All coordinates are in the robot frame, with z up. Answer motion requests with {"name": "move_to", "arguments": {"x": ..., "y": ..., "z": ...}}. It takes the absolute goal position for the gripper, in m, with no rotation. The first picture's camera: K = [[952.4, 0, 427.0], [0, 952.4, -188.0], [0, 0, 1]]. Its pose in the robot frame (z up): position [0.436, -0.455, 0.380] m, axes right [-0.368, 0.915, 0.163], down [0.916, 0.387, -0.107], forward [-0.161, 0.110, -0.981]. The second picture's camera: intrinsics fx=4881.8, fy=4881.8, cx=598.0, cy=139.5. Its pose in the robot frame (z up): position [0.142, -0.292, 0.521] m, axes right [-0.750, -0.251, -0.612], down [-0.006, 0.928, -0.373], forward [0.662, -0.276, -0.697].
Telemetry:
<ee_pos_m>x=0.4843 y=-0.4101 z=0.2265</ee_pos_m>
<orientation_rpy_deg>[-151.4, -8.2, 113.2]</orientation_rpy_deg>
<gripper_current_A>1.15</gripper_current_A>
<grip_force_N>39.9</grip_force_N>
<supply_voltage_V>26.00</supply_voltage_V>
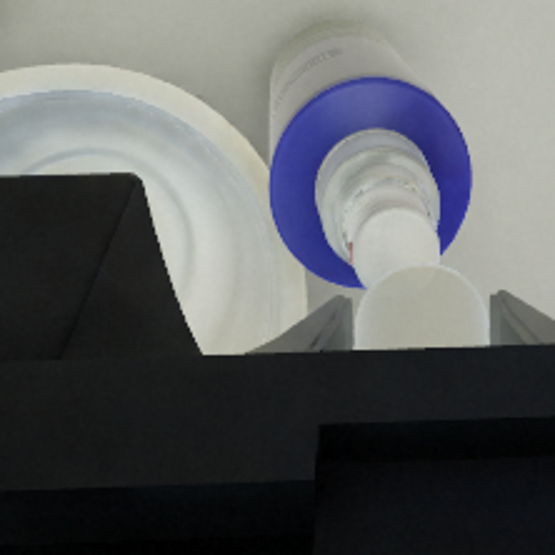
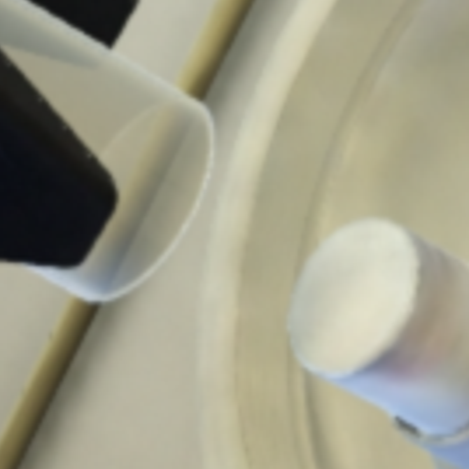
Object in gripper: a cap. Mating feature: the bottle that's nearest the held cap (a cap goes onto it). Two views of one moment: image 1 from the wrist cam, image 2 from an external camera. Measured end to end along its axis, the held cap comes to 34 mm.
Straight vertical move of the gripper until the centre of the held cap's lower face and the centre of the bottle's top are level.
{"name": "move_to", "arguments": {"x": 0.4843, "y": -0.4101, "z": 0.1976}}
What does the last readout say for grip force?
39.9 N
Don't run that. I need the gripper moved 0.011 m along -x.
{"name": "move_to", "arguments": {"x": 0.4733, "y": -0.4101, "z": 0.2265}}
